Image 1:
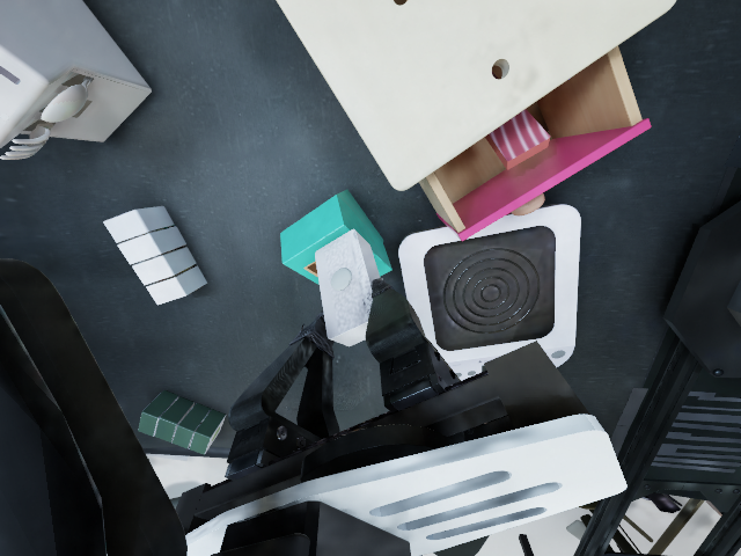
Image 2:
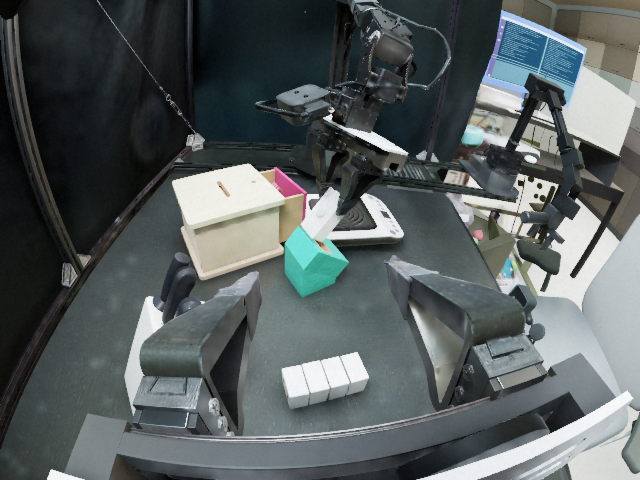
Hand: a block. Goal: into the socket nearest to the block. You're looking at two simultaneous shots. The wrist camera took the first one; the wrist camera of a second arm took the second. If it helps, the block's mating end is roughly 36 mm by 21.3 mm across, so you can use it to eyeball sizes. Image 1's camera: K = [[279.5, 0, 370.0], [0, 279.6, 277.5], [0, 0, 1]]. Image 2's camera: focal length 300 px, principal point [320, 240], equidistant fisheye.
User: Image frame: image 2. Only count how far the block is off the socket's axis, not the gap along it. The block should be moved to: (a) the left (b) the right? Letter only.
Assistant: b

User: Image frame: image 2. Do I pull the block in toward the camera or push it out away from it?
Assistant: Pull it in toward the camera, 1.9 mm.

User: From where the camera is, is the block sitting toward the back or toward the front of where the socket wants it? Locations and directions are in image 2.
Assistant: back

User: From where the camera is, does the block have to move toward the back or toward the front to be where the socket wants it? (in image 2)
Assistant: front
